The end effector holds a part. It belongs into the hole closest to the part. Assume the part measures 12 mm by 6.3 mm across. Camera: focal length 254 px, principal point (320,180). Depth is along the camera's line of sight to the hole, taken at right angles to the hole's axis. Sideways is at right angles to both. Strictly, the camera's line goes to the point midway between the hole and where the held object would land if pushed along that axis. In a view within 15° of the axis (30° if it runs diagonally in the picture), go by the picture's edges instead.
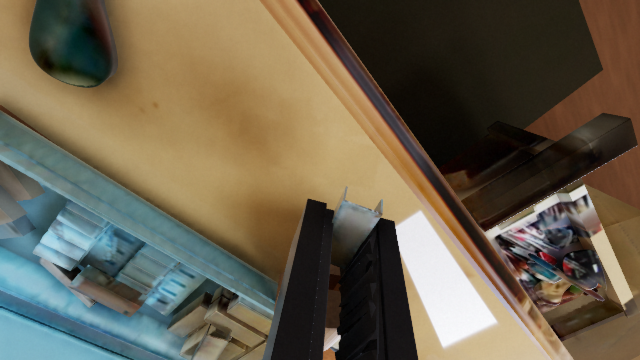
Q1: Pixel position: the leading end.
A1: (330,256)
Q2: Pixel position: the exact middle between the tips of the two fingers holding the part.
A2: (338,235)
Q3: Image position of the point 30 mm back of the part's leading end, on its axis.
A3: (359,206)
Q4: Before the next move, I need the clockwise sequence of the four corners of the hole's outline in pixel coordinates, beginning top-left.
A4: (314,271), (342,276), (342,291), (313,287)
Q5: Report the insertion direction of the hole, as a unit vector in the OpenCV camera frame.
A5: [-0.25, 0.71, 0.66]
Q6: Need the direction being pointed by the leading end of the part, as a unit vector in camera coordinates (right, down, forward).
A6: [-0.26, 0.70, 0.66]
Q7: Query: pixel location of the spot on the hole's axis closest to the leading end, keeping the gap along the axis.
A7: (342,259)
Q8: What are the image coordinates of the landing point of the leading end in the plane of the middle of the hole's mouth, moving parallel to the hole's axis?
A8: (318,278)
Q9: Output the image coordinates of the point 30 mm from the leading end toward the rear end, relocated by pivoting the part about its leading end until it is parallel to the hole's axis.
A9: (358,205)
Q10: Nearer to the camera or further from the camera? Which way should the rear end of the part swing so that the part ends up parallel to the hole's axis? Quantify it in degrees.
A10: 0 degrees
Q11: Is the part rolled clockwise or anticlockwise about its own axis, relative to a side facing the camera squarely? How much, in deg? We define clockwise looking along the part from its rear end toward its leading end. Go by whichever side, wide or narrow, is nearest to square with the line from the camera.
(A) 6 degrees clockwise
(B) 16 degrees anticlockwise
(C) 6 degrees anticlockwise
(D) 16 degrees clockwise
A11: B
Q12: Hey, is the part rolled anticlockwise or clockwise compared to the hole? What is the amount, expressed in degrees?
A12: Clockwise, 10 degrees
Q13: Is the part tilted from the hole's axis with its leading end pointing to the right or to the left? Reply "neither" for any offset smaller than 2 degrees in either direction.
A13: neither
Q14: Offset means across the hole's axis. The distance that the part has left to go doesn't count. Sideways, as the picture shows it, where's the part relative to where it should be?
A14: Too far left
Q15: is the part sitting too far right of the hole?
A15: no
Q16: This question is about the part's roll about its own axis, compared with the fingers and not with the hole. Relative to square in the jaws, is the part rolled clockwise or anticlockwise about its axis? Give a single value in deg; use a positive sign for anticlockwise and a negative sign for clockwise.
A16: -7
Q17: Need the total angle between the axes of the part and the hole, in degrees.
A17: 1 degree
